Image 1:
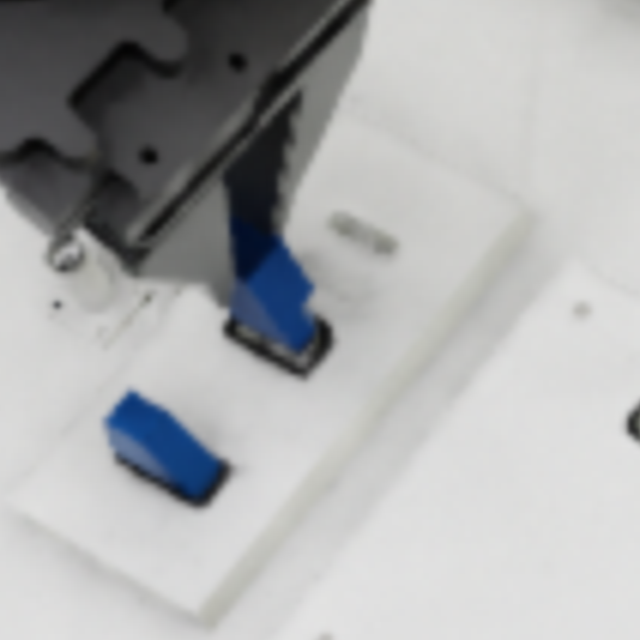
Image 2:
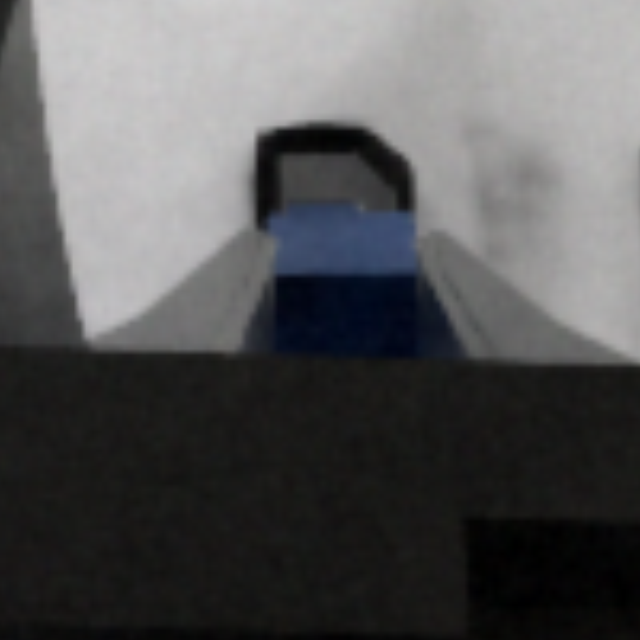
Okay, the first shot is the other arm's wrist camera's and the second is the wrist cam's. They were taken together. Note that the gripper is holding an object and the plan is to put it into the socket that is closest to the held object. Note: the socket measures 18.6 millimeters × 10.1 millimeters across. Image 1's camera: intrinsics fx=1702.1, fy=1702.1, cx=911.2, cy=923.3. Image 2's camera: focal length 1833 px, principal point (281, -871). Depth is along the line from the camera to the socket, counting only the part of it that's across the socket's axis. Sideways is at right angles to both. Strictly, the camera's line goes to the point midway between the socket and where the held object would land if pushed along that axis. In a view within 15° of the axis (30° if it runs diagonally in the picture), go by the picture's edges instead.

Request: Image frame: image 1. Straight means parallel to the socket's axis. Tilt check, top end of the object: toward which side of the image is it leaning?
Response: Left
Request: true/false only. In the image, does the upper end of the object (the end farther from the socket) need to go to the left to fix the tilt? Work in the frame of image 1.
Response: false
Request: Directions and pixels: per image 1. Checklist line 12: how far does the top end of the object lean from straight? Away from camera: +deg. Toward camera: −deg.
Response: 4°
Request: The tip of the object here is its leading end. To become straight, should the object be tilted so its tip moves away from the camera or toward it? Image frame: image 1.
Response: It should be tilted so its tip moves away from the camera.
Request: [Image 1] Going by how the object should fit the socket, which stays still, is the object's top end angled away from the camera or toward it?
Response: The top end is angled 4 degrees away from the camera.
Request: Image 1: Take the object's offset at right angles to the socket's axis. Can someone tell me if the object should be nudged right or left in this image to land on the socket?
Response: It should be nudged left.
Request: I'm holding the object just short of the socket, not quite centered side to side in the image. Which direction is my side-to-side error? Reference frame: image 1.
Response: Rightward.
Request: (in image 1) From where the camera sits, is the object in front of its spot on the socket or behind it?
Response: in front
